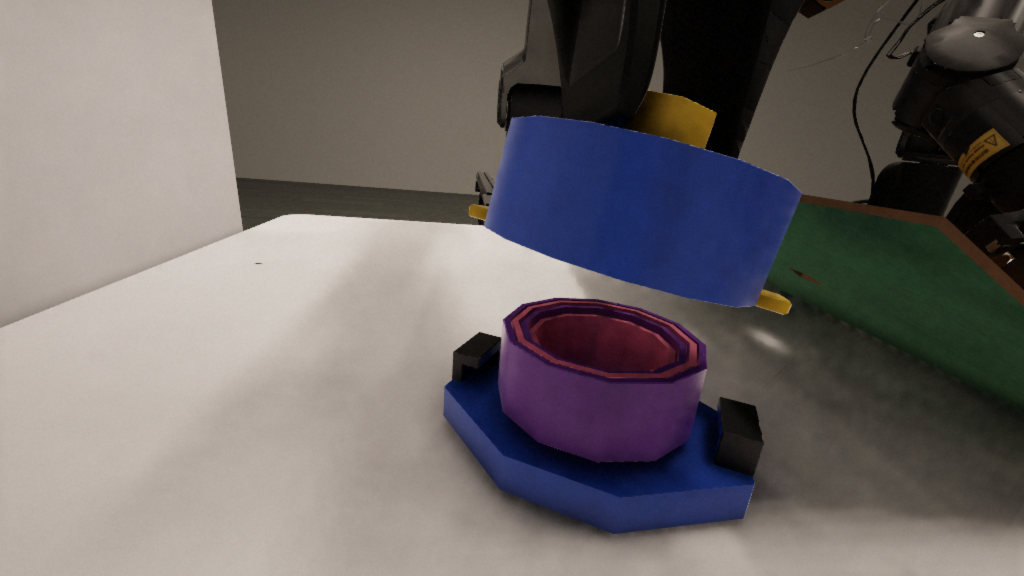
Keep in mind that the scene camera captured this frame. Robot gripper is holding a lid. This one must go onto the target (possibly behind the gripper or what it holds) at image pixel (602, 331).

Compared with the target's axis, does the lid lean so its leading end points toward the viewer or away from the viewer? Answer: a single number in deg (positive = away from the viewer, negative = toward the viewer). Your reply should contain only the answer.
-7

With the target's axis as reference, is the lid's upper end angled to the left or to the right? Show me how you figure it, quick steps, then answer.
Leading end at (611, 258)
30 mm back along its center line: (648, 146)
If it were straight, that would be at (630, 141)
The difference has a component of 19.2 px to the right
At about 4.1 px/mm, that's 19.2 / 4.1 = 4.7 mm
Its upper end leans asin(4.7 / 30) = 9° that way, so its leading end points to the left
Answer: Right

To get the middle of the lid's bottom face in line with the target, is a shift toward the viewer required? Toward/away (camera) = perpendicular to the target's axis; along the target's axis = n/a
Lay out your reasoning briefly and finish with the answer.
Leading end at (611, 258), target at (602, 331)
Gap along the axis ≈ 26.2 mm
Pushed straight on, it lands at (597, 346)
Its miss has a component of 15.6 px toward the viewer
Scale that way ≈ 1.32 px/mm
Offset = 15.6 / 1.32 = 11.8 mm
Answer: No
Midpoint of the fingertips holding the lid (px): (655, 150)
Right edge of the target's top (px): (708, 350)
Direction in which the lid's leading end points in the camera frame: [-0.26, 0.94, 0.22]
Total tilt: 12 degrees
